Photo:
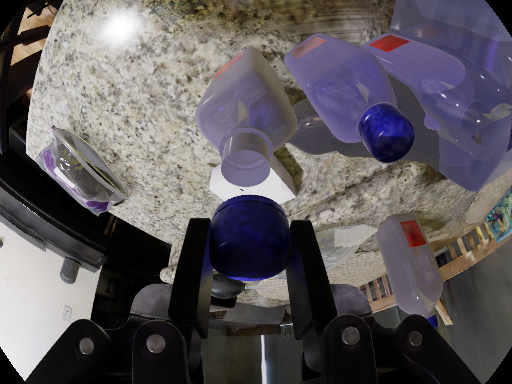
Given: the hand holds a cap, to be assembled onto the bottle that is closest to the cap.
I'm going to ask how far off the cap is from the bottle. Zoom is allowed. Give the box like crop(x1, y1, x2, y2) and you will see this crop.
crop(170, 100, 390, 320)
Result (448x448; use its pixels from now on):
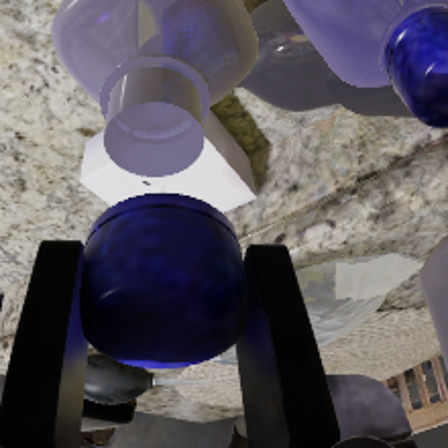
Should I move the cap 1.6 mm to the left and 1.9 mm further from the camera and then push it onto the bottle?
No. Swing the cap's rear end 12° further from the camera, pivoting on its leading end. Then make that move, and guide it straight on.
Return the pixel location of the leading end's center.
(162, 253)
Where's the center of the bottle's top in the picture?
(154, 142)
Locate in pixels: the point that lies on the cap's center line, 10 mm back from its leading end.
(162, 292)
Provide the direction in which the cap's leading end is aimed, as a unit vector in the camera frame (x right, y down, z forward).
[-0.03, -0.59, 0.81]
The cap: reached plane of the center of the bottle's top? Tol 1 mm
no
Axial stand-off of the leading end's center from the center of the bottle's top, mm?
34.5 mm
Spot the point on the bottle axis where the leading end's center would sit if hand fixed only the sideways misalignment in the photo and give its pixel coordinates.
(154, 258)
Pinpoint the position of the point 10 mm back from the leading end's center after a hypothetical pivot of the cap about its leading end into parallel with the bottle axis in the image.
(163, 298)
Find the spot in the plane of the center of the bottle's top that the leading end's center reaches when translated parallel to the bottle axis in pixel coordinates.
(160, 137)
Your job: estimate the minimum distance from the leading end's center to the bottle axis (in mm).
2.5
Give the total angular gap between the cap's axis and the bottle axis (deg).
13
